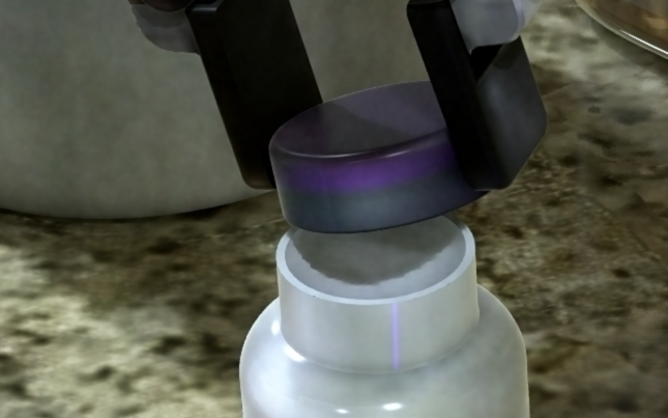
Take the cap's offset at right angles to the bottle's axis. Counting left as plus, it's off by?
-4.2 mm

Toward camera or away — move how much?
8.9 mm toward the camera.

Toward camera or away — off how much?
8.9 mm away from the camera.

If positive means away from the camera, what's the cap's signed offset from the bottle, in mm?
+8.9 mm

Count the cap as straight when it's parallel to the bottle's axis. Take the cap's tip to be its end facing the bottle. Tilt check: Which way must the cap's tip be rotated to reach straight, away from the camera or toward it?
The tip must be rotated 13° away from the camera.

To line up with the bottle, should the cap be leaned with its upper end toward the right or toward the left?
Its upper end should be leaned toward the right.

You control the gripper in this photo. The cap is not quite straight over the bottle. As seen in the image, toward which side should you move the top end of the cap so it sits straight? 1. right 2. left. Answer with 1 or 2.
1
